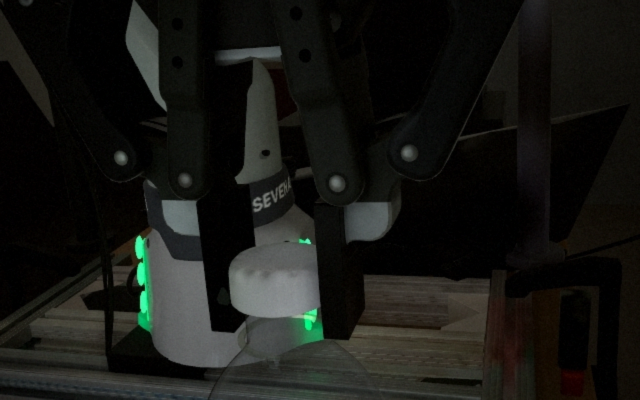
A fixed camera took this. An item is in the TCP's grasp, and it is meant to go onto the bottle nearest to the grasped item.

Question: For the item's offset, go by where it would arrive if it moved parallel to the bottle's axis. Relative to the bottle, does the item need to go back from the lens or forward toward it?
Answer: Back from the lens, 1.9 mm.

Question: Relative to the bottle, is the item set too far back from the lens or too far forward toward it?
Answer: Too far forward toward the lens, 1.9 mm.
